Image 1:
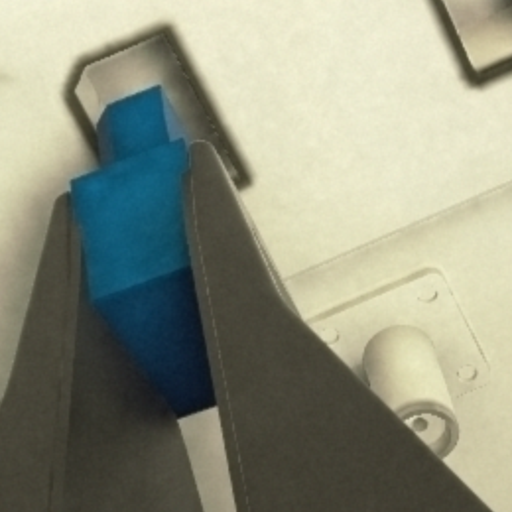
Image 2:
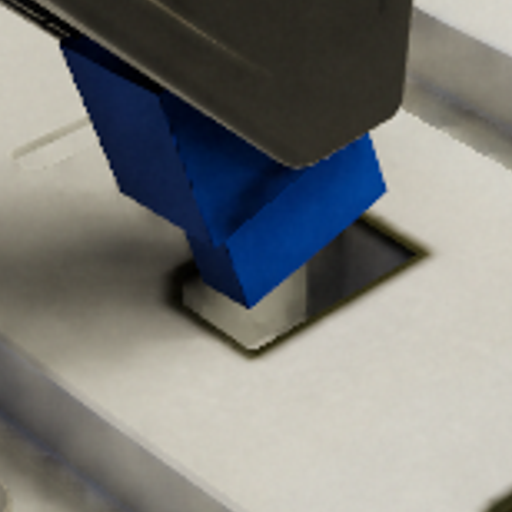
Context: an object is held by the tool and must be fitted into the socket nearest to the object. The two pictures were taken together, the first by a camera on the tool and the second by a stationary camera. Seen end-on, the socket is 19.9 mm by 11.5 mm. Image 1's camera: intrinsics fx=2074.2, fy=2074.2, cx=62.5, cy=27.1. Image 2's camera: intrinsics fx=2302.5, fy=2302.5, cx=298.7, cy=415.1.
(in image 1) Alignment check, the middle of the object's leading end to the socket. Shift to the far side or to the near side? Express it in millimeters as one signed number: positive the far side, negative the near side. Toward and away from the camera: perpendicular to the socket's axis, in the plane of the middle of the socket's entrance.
0
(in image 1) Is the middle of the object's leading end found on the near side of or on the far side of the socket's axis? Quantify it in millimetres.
0 mm
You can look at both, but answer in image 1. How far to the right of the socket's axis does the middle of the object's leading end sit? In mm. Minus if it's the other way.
0
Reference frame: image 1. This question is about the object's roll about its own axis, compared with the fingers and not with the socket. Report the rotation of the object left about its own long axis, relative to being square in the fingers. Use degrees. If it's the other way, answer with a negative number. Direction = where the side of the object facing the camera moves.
-2
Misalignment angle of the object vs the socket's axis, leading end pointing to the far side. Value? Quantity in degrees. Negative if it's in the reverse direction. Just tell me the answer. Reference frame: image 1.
-16
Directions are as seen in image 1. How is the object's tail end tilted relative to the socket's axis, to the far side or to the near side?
Far side
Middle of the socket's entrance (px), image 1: (153, 129)
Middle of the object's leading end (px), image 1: (154, 148)
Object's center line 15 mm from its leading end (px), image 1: (172, 256)
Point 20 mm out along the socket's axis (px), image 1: (172, 228)
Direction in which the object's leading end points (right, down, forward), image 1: [-0.09, -0.67, 0.74]
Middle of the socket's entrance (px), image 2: (290, 270)
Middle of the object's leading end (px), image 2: (288, 233)
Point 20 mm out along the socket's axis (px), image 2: (294, 68)
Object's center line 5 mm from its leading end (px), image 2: (274, 189)
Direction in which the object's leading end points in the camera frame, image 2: [0.23, 0.66, 0.71]
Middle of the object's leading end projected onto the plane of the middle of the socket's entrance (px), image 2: (287, 268)
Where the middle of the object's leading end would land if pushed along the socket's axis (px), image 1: (150, 130)
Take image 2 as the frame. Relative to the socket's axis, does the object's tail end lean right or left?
Left
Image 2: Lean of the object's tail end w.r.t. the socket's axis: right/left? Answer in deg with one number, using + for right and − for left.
-15
